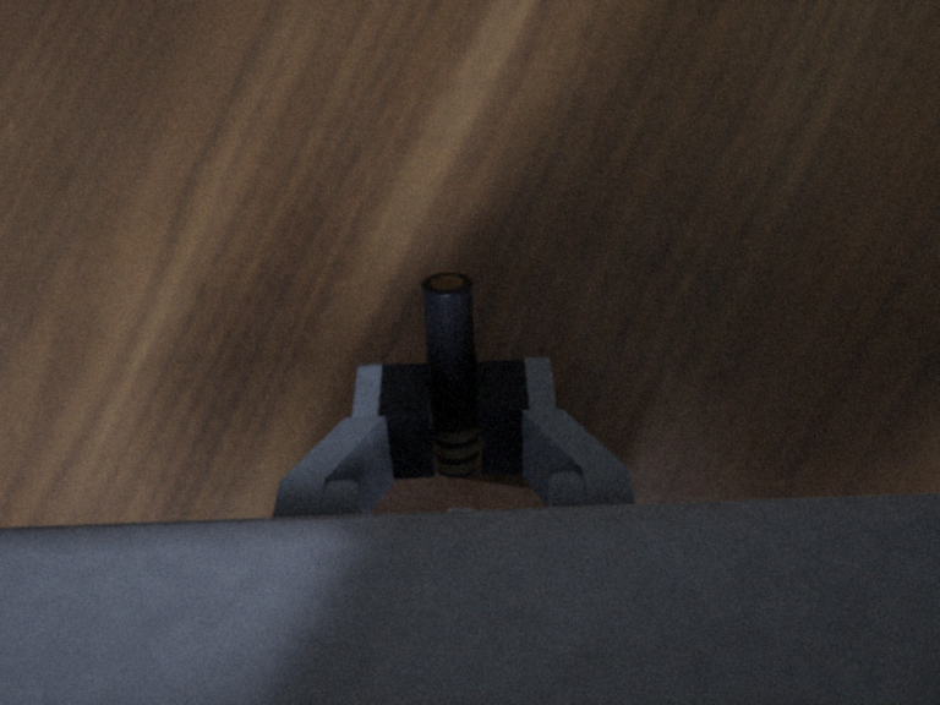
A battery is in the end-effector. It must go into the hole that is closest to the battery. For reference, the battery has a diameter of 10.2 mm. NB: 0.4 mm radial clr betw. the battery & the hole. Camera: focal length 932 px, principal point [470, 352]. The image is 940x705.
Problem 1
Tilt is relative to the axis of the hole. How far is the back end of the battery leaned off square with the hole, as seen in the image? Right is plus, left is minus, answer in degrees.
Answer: 7°
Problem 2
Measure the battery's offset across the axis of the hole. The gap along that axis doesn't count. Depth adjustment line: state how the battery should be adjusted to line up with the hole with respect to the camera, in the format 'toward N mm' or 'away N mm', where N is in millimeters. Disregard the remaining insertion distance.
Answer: toward 7 mm
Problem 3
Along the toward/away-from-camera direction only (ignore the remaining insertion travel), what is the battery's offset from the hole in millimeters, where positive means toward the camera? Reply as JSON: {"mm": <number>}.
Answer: {"mm": -7}
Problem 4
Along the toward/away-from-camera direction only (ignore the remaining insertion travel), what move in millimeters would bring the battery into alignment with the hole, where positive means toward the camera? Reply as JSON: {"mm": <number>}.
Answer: {"mm": 7}
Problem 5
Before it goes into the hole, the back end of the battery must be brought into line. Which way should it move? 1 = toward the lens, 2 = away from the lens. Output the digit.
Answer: 2
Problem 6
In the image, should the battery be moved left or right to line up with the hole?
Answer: Left
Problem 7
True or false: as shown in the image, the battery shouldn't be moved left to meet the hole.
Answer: False
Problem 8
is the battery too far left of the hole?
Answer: no
